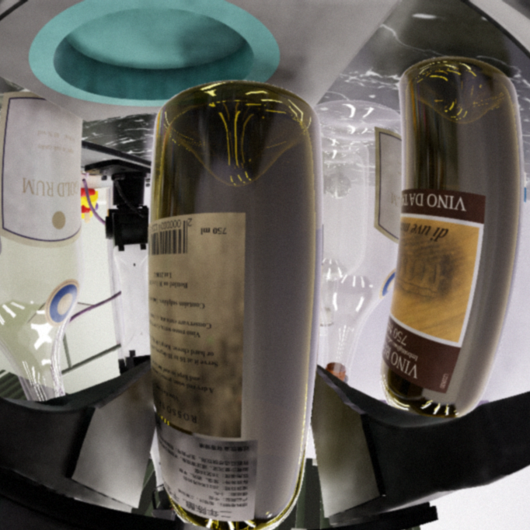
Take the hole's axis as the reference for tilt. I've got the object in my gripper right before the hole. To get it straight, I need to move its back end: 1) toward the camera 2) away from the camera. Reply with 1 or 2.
2
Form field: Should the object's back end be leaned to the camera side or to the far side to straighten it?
The back end should be leaned 9.8° to the far side.
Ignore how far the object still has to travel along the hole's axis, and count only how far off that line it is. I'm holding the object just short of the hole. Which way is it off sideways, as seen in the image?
Right.
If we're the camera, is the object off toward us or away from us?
away from us
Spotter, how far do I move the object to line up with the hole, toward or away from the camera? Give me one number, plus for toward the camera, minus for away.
+29 mm
